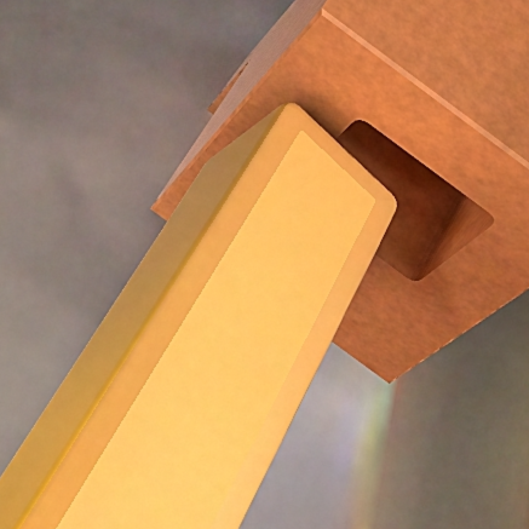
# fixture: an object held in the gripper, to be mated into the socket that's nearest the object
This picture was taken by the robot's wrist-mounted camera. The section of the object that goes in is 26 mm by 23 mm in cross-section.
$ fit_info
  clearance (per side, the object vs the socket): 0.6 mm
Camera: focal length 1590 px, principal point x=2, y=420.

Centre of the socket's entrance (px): x=388, y=203
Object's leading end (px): x=302, y=176
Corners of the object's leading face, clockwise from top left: x=207, y=158, x=291, y=93, x=404, y=196, x=312, y=253
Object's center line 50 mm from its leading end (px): x=176, y=398
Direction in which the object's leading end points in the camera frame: [0.46, -0.72, 0.51]
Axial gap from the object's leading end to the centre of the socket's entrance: 4 mm
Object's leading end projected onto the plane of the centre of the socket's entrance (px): x=312, y=161
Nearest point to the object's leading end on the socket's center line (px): x=379, y=219
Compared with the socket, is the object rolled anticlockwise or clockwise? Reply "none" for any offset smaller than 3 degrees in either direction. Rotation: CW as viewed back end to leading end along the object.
Clockwise
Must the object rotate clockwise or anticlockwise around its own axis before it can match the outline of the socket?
Anticlockwise
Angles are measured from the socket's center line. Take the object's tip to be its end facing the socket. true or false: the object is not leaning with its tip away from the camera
false
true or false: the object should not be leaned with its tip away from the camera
true
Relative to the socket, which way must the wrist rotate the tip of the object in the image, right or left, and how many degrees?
Right, 2 degrees
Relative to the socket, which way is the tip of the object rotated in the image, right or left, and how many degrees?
Left, 2 degrees
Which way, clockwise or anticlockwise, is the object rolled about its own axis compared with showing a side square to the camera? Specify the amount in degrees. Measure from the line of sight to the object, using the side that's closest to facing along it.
Clockwise, 19 degrees
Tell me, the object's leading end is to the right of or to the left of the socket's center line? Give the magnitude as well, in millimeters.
Left, 14 mm
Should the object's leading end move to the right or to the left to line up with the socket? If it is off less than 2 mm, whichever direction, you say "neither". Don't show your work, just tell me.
Right
